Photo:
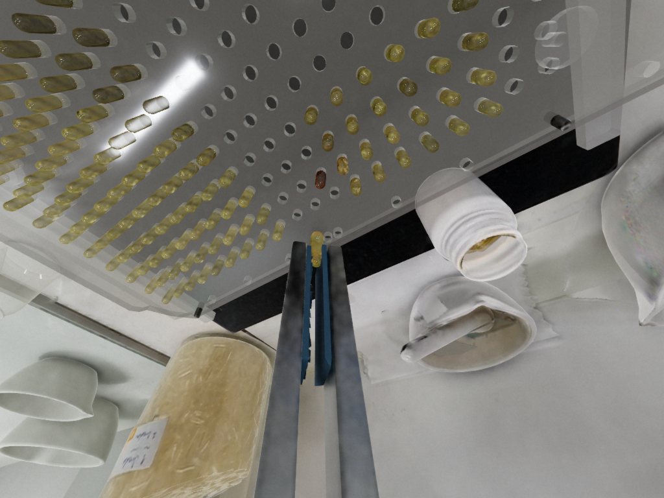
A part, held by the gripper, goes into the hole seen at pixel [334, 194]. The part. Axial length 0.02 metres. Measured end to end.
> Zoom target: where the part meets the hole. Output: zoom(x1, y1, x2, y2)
zoom(240, 150, 390, 300)
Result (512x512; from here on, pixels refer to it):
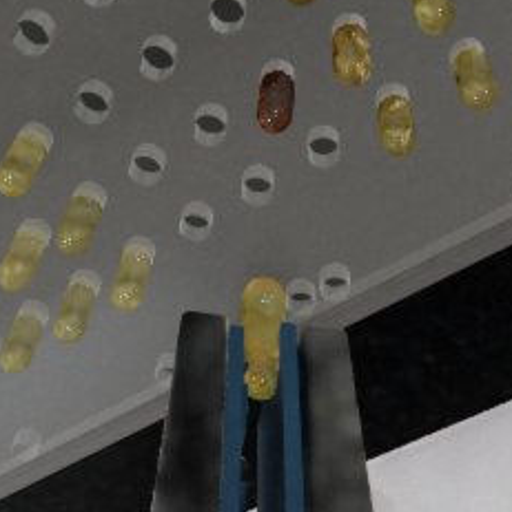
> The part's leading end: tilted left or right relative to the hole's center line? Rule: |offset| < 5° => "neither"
neither
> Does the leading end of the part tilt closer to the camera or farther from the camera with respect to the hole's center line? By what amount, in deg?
closer, 12°
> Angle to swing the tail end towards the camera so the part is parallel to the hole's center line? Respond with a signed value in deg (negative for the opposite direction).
12
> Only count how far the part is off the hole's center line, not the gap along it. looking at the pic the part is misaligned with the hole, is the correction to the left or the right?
to the right
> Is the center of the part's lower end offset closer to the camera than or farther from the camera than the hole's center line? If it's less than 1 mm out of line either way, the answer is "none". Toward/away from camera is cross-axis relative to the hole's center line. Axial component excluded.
closer
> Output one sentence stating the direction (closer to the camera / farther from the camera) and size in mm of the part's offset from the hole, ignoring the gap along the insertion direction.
The part is 4.8 mm closer to the camera.
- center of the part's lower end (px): (264, 282)
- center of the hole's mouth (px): (323, 152)
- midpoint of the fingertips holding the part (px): (255, 375)
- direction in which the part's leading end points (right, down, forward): [-0.01, -0.78, 0.62]
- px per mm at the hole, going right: 5.3
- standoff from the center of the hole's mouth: 49.4 mm
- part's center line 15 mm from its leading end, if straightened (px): (258, 350)
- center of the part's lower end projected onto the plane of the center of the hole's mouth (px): (277, 127)
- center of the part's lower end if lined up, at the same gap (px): (324, 311)
